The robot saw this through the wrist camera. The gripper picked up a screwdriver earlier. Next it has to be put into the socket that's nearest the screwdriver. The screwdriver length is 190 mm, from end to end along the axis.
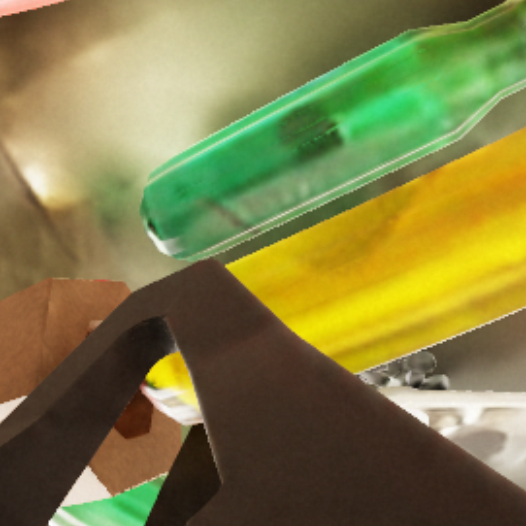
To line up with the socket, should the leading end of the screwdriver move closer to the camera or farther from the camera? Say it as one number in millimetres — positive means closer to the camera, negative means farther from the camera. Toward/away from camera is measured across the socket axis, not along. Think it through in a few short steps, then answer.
Leading end at [152, 370], socket at [119, 378]
Gap along the axis ≈ 10.7 mm
Pushed straight in, it lands at [100, 388]
Its miss has a component of 21.3 px closer to the camera
Scale that way ≈ 3.52 px/mm
Offset = 21.3 / 3.52 = 6.1 mm
Final answer: -6.1
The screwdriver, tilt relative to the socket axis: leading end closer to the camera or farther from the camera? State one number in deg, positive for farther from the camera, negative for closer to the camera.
+1
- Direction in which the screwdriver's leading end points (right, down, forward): [-0.84, 0.40, 0.37]
